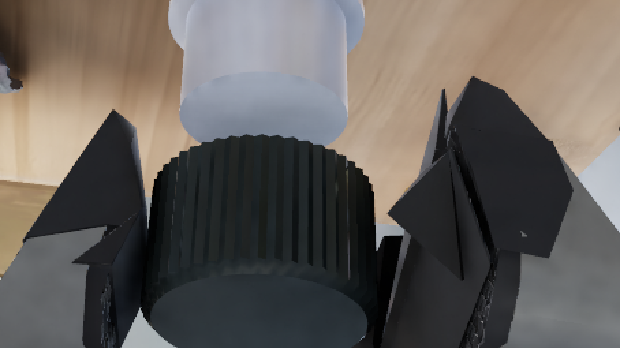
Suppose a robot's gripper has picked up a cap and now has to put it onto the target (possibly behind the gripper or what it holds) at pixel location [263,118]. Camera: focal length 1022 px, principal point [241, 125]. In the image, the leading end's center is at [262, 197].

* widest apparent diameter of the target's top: 169 px
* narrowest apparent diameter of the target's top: 88 px
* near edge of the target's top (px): [264, 71]
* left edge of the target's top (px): [178, 116]
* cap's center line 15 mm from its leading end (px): [259, 292]
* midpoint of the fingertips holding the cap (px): [263, 149]
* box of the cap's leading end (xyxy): [153, 133, 373, 250]
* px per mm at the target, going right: 6.5
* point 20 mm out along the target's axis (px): [259, 236]
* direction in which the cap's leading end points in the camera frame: [0.04, -0.81, 0.58]
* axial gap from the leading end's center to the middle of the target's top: 16 mm
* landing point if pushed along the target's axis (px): [265, 100]

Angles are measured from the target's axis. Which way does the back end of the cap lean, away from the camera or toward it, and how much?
Toward the camera, 4 degrees.

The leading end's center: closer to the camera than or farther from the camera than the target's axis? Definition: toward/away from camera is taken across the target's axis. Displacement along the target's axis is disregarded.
closer

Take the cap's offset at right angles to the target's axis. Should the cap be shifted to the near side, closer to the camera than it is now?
No
